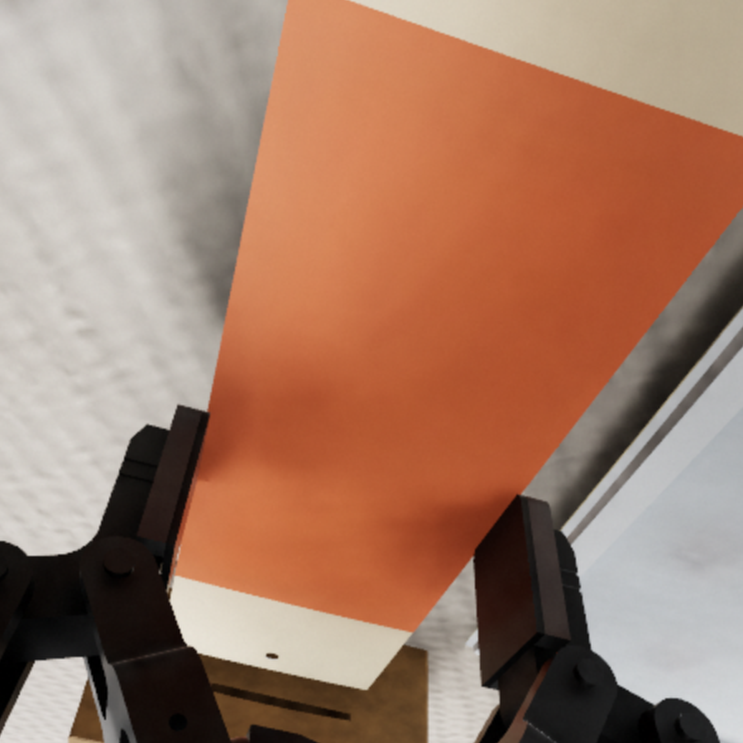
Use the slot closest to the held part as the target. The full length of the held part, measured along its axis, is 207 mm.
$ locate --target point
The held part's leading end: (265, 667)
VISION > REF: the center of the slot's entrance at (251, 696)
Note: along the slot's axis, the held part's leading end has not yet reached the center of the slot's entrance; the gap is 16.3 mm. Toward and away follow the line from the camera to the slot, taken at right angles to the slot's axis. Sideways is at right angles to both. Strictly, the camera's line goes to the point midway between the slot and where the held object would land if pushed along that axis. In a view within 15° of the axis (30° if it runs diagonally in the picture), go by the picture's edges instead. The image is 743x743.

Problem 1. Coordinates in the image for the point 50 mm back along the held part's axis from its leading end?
(306, 580)

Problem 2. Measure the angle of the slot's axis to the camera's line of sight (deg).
27.4 deg

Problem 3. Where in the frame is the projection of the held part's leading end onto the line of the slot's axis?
(261, 674)

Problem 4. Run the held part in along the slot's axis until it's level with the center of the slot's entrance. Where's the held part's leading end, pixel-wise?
(254, 689)

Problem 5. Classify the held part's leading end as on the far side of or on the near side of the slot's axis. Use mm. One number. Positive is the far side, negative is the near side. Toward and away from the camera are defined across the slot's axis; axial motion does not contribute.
3.0

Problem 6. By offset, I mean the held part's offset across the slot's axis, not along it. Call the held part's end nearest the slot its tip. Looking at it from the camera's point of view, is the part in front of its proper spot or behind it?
behind

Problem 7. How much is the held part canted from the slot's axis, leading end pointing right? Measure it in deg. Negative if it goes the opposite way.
0.6
